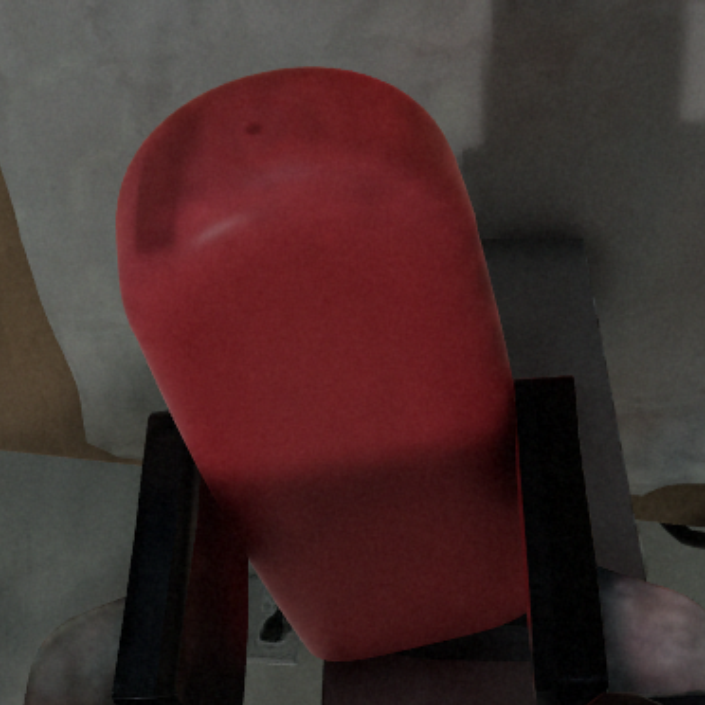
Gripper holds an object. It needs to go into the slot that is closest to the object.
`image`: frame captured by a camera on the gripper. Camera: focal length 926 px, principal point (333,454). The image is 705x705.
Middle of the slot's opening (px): (487,606)
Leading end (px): (413,590)
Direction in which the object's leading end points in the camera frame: [0.20, 0.49, 0.85]
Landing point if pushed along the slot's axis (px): (412,611)
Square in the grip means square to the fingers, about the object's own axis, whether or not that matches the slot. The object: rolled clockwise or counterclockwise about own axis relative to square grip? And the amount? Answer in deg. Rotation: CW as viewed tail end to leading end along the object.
11.0° counterclockwise
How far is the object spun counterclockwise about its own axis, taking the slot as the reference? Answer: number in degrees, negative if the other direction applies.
+11.3
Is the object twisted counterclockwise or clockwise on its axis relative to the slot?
Counterclockwise
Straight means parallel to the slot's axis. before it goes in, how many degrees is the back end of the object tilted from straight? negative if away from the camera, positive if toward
+8.3°
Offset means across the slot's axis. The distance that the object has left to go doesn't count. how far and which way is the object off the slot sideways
14 mm left
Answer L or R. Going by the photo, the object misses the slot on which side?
L
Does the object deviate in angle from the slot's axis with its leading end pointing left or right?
Right
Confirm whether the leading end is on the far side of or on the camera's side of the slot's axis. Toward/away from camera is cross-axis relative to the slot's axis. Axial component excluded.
Camera's side
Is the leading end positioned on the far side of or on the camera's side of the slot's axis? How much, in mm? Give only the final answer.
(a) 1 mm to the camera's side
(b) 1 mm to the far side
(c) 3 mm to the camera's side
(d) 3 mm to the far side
c
